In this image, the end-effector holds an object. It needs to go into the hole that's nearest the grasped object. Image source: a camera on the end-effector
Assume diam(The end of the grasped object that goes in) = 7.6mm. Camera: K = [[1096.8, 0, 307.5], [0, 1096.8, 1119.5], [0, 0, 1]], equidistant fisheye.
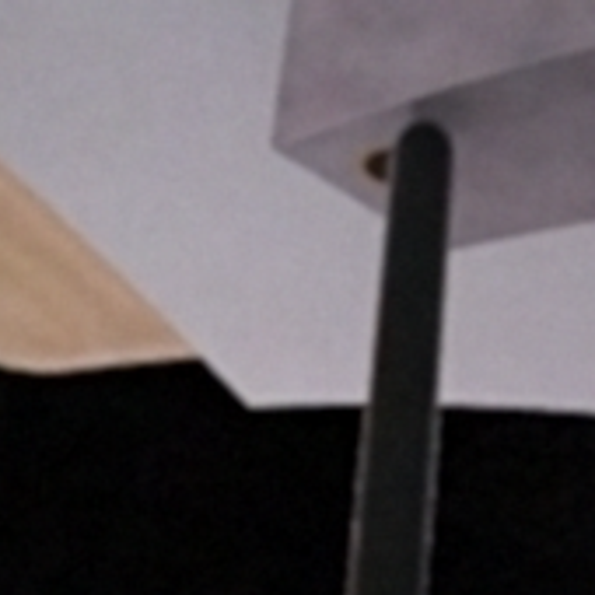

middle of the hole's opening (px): (402, 168)
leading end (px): (425, 123)
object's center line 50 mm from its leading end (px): (398, 447)
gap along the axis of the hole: 1.5 mm
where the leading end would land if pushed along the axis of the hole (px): (426, 114)
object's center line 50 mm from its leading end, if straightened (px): (396, 476)
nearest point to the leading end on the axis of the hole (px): (402, 176)
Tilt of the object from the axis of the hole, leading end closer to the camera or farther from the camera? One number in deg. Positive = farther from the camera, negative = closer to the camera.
10
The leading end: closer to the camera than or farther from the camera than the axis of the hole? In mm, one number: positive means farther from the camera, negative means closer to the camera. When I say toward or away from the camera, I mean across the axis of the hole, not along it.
-13.9
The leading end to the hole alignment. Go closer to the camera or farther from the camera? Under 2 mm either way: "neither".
farther
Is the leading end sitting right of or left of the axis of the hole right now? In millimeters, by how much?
right, 2.4 mm
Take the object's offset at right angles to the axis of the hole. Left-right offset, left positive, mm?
-2.4 mm
